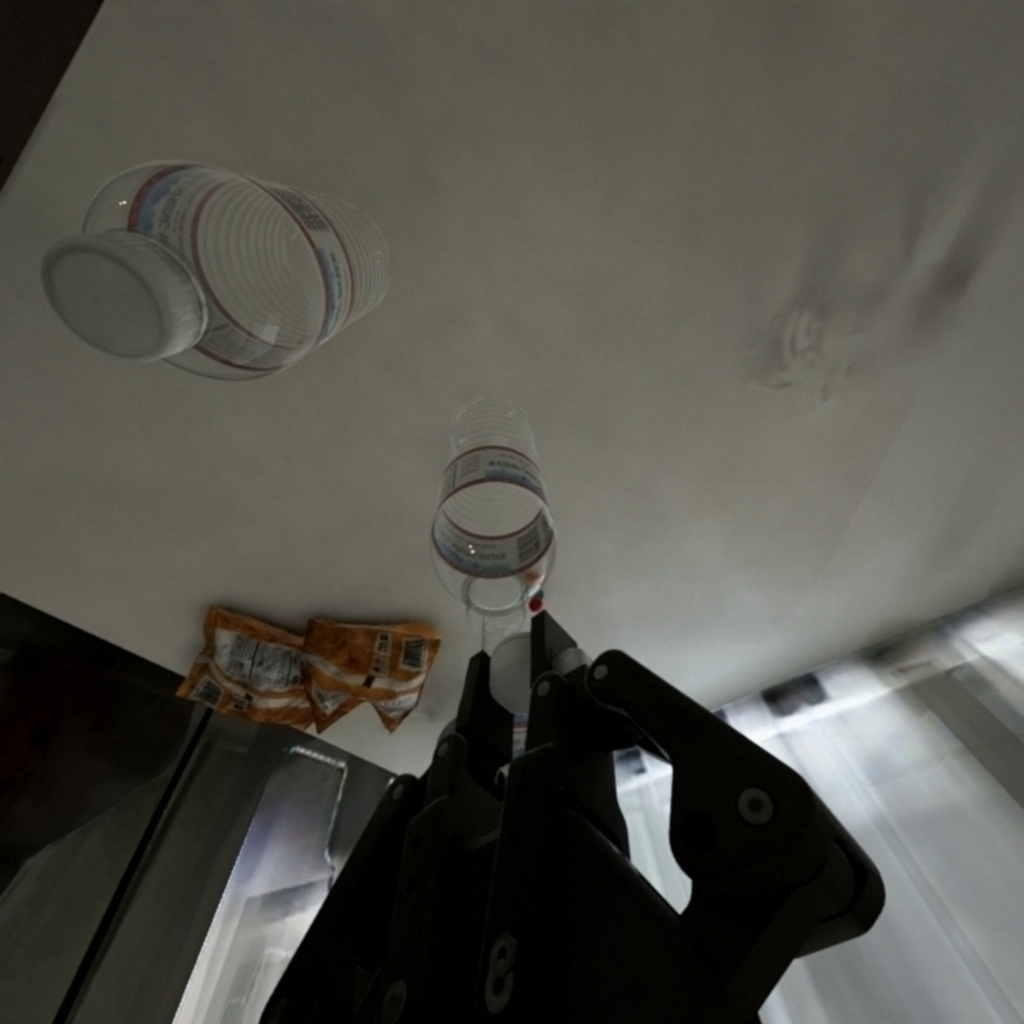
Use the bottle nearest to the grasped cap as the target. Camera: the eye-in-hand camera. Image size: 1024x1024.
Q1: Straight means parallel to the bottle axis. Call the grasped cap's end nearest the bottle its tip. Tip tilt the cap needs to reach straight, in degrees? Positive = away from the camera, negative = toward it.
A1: -11°

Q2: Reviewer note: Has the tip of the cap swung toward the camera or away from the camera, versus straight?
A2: The tip has swung 11° away from the camera.

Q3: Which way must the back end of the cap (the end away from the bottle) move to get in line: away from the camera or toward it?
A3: Away from the camera

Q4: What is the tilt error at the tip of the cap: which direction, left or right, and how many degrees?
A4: Right, 3°

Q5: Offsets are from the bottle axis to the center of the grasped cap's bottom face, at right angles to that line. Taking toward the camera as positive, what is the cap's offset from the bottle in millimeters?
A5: -12 mm

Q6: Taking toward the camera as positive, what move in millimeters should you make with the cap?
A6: 12 mm

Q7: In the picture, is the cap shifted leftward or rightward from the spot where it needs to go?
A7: It's shifted rightward.

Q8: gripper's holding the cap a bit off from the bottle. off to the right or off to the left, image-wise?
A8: to the right

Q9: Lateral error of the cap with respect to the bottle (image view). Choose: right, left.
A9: Right
